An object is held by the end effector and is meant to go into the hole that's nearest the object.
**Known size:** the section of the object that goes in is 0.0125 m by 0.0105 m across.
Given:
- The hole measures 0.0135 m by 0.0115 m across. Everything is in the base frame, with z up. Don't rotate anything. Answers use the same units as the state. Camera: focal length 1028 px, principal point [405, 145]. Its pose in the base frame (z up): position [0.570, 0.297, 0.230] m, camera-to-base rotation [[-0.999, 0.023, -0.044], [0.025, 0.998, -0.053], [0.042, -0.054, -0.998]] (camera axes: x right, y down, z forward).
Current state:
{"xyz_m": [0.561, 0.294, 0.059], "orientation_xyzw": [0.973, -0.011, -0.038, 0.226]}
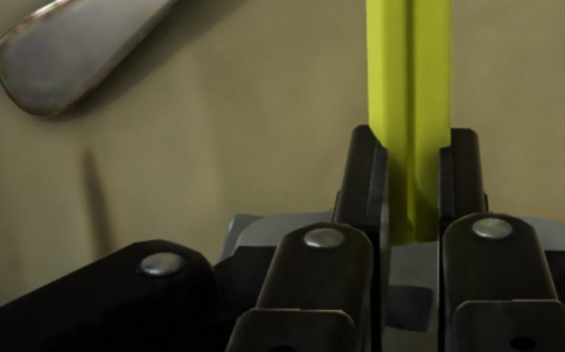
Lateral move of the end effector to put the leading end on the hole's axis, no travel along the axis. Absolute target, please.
[0.561, 0.294, 0.060]
